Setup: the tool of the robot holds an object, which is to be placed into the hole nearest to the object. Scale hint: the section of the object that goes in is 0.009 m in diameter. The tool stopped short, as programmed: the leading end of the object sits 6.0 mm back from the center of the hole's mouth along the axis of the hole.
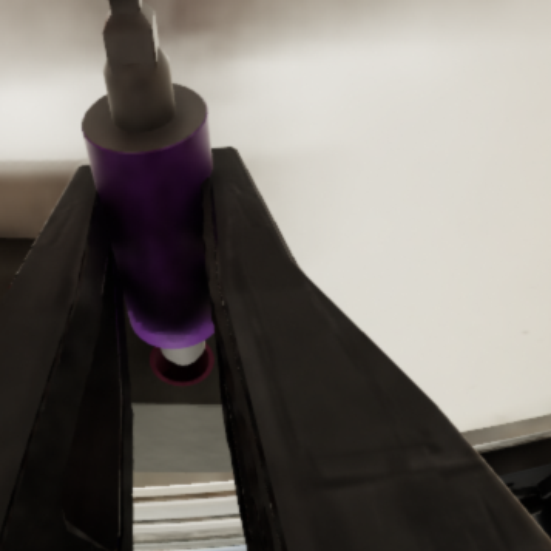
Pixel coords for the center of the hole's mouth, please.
[181, 359]
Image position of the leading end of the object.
[184, 353]
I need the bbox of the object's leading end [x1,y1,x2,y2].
[166, 338, 202, 368]
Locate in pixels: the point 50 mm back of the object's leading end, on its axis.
[151, 158]
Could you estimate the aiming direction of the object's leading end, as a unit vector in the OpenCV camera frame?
[0.08, 0.72, 0.69]
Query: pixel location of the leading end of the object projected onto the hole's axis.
[182, 342]
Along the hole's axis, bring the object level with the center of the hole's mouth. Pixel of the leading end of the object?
[184, 369]
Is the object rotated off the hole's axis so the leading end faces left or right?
Right
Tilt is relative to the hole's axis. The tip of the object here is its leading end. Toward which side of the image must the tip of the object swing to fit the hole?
Left
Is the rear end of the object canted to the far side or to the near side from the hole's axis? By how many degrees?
Near side, 1 degree
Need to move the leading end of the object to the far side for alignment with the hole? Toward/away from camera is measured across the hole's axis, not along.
Yes
